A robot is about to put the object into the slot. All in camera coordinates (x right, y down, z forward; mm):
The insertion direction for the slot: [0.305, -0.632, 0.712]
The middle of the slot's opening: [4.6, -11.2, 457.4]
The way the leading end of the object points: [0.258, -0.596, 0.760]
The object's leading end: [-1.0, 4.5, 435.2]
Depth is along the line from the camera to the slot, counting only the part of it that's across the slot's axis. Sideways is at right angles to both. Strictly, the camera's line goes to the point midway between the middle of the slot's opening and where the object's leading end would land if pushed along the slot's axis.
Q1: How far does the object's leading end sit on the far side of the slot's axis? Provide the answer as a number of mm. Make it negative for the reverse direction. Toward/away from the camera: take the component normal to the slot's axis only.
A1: -4

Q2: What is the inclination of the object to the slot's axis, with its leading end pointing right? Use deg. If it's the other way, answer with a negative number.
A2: -1.6

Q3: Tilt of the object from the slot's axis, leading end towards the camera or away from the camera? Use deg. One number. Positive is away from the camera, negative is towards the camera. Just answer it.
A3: 4.1

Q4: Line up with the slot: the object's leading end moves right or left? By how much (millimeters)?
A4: 2 mm left
